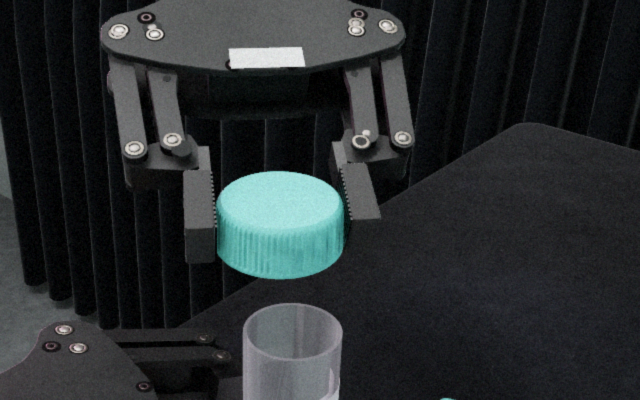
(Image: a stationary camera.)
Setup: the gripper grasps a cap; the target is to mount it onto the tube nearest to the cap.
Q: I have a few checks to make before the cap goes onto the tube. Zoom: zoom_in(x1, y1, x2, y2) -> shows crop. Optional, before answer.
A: zoom_in(150, 120, 430, 400)
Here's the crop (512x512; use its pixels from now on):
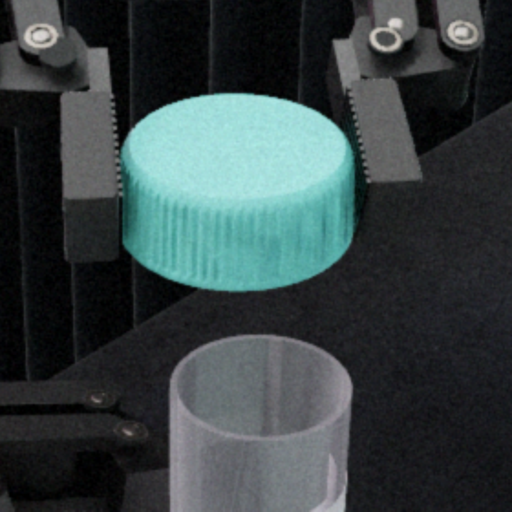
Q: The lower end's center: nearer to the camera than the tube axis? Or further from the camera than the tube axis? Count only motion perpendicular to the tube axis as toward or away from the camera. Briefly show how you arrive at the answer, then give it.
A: Lower end at (236, 225), tube at (261, 384)
Gap along the axis ≈ 27.1 mm
Pushed straight on, it lands at (233, 378)
Its miss has a component of 4.9 px further from the camera
Scale that way ≈ 3.8 px/mm
Offset = 4.9 / 3.8 = 1.3 mm
Answer: further
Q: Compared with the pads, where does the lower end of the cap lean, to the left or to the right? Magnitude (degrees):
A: left, 1°
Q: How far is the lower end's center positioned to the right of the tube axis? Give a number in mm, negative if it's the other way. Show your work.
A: Lower end at (236, 225), tube at (261, 384)
Gap along the axis ≈ 27.1 mm
Pushed straight on, it lands at (233, 378)
Its miss has a component of 27.9 px to the left
Scale that way ≈ 6.5 px/mm
Offset = 27.9 / 6.5 = 4.3 mm
Answer: -4.3
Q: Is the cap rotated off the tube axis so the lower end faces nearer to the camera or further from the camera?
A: further
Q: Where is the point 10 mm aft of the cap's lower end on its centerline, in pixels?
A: (237, 166)
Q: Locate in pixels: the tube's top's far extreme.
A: (261, 333)
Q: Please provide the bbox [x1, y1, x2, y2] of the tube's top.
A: [170, 333, 352, 439]
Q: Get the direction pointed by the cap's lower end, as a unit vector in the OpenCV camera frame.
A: [-0.04, 0.87, 0.48]
